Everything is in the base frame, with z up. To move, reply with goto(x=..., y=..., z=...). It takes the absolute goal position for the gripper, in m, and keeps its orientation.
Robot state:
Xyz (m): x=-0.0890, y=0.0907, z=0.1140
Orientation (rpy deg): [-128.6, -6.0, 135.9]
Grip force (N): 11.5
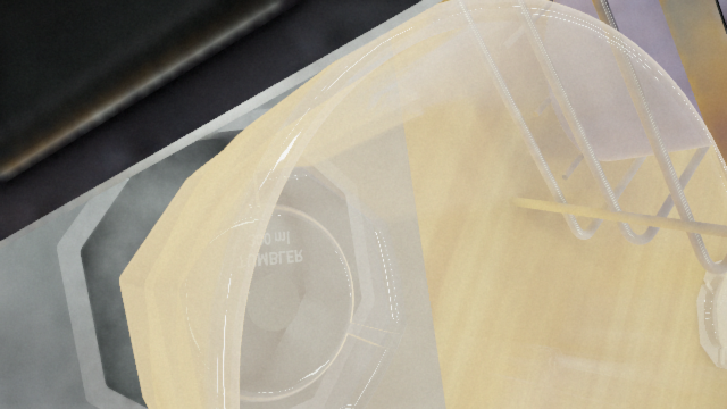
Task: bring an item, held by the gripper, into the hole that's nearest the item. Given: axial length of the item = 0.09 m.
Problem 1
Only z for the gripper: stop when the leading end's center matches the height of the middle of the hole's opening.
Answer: goto(x=-0.0890, y=0.0907, z=0.1066)
